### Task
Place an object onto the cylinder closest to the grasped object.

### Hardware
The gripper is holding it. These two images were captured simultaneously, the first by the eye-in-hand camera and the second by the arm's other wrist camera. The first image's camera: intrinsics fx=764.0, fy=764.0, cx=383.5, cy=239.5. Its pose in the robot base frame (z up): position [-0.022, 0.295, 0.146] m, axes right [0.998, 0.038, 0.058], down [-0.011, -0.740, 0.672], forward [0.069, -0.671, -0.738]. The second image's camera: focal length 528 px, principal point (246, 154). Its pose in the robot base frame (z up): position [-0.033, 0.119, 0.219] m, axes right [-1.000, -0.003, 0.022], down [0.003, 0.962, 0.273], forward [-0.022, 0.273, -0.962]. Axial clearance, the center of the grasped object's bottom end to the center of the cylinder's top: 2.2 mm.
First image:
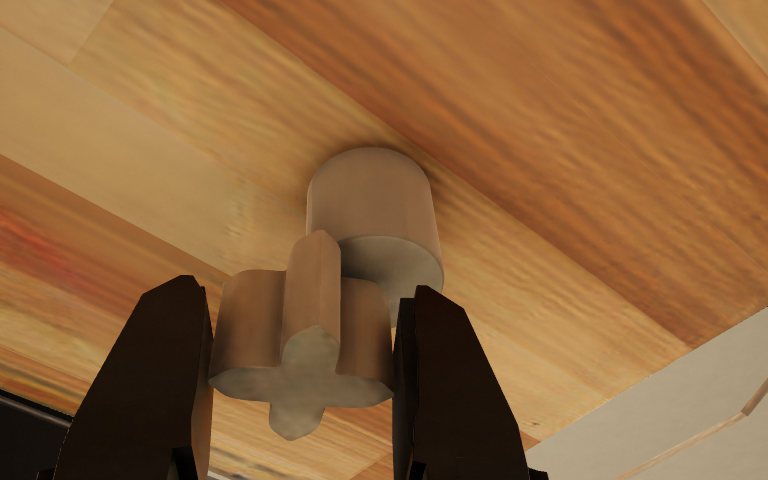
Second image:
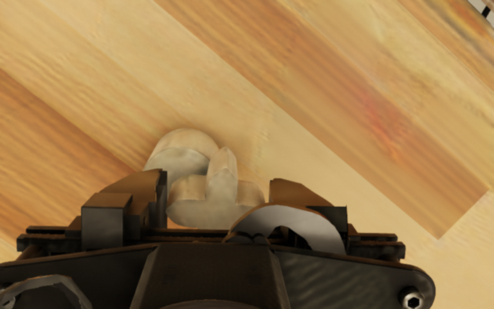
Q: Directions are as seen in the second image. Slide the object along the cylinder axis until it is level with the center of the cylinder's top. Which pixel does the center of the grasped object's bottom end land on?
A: (218, 187)

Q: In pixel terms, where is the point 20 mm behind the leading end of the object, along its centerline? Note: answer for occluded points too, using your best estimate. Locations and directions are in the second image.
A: (217, 211)

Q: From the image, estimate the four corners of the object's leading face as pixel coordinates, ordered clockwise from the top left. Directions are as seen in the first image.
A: (219, 281), (321, 225), (392, 298), (295, 346)

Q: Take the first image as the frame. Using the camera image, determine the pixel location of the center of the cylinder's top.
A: (375, 286)

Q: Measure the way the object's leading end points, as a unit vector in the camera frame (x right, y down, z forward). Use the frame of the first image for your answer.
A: [-0.04, -0.67, 0.75]

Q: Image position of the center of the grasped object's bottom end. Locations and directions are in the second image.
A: (218, 189)

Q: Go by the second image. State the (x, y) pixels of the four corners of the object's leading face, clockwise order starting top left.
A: (170, 184), (226, 144), (265, 195), (210, 233)

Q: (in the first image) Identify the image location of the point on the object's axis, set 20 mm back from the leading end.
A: (303, 368)

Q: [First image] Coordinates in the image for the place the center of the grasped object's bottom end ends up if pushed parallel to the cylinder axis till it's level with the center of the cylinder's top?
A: (307, 282)

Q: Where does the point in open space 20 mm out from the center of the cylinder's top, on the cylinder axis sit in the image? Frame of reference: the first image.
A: (380, 363)

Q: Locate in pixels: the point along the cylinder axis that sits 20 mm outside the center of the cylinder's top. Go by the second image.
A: (174, 204)

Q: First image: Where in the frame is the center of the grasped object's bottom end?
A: (307, 290)

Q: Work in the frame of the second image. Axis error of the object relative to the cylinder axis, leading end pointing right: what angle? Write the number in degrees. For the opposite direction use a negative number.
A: -1.2

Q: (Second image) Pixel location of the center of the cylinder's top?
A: (180, 184)

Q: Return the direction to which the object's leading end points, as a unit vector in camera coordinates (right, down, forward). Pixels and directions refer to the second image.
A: [-0.04, -0.28, 0.96]

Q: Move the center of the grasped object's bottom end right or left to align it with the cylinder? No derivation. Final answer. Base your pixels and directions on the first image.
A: Right

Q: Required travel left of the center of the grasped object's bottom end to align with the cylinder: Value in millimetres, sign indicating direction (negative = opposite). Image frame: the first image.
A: -14

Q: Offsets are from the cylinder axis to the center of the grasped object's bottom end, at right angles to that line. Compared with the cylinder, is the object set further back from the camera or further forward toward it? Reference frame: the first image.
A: Further forward
